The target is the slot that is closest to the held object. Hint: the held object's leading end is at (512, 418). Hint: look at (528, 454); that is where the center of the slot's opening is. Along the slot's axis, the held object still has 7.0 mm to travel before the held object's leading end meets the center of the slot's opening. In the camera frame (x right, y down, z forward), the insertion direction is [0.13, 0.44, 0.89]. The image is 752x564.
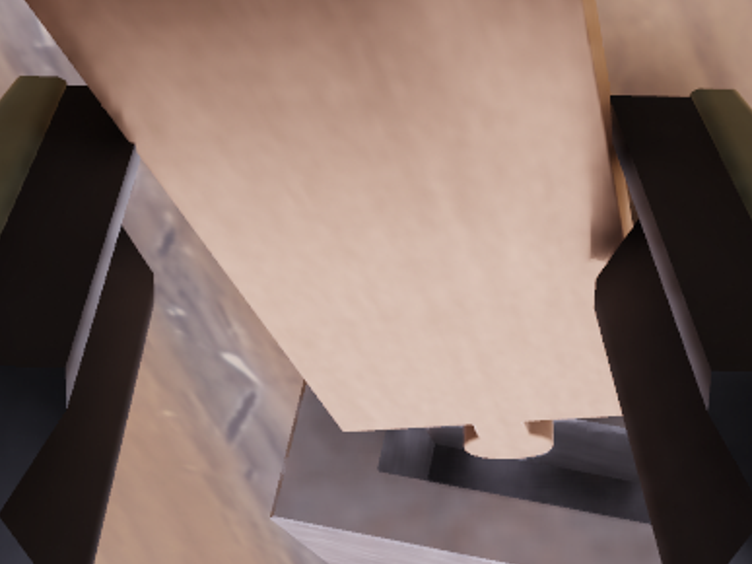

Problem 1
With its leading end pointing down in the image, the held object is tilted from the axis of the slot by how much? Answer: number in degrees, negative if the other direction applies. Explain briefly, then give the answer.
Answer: Leading end at (512, 418)
50 mm back along its center line: (457, 289)
If it were straight, that would be at (464, 314)
The difference has a component of 25.8 px up in the image
At about 9.08 px/mm, that's 25.8 / 9.08 = 2.8 mm
Its rear end leans asin(2.8 / 50) = 3° that way, so its leading end points down in the image
Answer: 3
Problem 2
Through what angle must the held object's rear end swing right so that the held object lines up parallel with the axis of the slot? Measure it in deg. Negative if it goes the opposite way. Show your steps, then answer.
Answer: Leading end at (512, 418)
50 mm back along its center line: (457, 289)
If it were straight, that would be at (464, 314)
The difference has a component of 7.5 px left
At about 9.23 px/mm, that's 7.5 / 9.23 = 0.8 mm
Its rear end leans asin(0.8 / 50) = 1° that way, so its leading end points right
Answer: 1
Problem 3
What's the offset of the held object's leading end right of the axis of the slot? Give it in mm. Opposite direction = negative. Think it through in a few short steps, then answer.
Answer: Leading end at (512, 418), slot at (528, 454)
Gap along the axis ≈ 7.0 mm
Pushed straight in, it lands at (517, 430)
Its miss has a component of 10.0 px left
Scale that way ≈ 7.37 px/mm
Offset = 10.0 / 7.37 = 1.4 mm
Answer: -1.4
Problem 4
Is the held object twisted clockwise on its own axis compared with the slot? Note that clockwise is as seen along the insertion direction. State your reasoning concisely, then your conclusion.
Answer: Across its leading end, its midline runs from (483, 420) to (541, 416)
Matched to the slot, that would run from (484, 413) to (541, 423)
So it's rolled about 13° counterclockwise
Answer: No
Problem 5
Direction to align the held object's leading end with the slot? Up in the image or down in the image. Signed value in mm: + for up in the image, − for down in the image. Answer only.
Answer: -3.3
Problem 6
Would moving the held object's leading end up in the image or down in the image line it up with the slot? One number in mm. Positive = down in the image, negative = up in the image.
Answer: 3.3
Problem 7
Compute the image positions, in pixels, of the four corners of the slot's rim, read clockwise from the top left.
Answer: (395, 385), (682, 438), (668, 527), (376, 471)
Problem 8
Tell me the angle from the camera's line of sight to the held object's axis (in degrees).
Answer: 17°
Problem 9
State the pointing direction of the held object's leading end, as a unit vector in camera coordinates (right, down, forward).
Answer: [0.14, 0.49, 0.86]
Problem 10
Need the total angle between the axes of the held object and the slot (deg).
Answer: 3°
